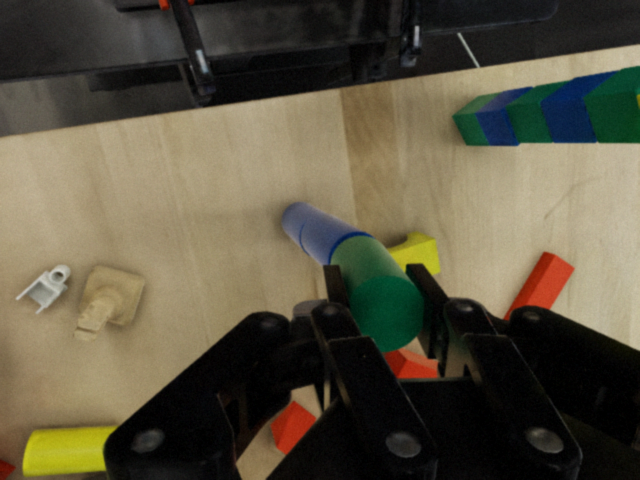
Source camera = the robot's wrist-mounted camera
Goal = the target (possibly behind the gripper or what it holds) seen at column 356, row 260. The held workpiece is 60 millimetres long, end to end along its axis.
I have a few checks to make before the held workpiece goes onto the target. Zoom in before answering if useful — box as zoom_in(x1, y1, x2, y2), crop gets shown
zoom_in(290, 160, 490, 360)
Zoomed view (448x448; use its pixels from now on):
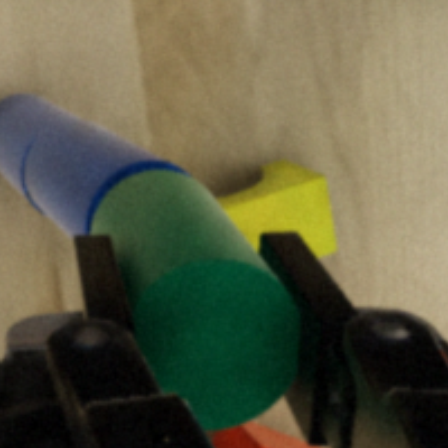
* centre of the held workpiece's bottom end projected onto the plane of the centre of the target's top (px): [146, 225]
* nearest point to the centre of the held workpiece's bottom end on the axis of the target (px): [158, 232]
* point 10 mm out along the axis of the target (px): [164, 236]

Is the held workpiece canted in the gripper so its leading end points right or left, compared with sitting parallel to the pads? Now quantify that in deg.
0 degrees
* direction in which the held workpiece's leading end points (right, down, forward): [-0.06, -0.25, 0.97]
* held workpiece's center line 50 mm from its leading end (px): [201, 324]
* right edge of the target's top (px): [208, 219]
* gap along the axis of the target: 6 mm
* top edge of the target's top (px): [149, 160]
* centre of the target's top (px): [148, 224]
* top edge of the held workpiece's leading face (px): [158, 168]
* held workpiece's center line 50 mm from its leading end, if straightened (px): [266, 314]

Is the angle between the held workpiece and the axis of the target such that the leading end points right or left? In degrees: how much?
right, 13 degrees

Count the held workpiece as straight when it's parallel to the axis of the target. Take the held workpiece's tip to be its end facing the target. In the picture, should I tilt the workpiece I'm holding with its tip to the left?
Yes
